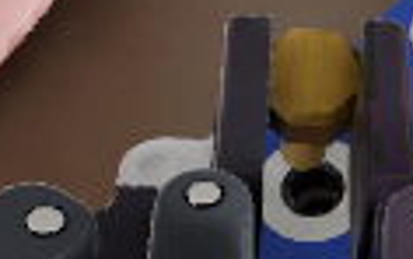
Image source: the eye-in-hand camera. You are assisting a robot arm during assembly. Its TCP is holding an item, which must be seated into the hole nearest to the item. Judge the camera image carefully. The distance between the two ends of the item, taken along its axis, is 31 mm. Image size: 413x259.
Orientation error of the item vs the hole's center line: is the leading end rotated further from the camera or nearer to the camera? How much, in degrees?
10 degrees further

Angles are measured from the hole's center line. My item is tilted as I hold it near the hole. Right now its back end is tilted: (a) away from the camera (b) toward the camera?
b

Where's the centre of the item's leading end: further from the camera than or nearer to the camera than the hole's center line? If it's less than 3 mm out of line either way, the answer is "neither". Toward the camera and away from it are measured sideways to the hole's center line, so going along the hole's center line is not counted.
neither

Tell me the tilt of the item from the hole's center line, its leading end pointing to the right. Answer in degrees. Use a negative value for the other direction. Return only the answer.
-8

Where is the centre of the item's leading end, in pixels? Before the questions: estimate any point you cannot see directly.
[302, 152]

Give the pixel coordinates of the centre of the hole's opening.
[312, 188]

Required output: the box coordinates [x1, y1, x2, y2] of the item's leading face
[280, 132, 324, 173]

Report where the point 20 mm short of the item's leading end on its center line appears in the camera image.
[309, 102]

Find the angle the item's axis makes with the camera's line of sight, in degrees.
23

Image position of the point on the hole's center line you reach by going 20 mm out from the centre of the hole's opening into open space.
[299, 127]

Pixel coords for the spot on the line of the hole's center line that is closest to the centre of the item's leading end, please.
[304, 151]

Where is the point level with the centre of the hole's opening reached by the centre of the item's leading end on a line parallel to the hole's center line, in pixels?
[310, 188]
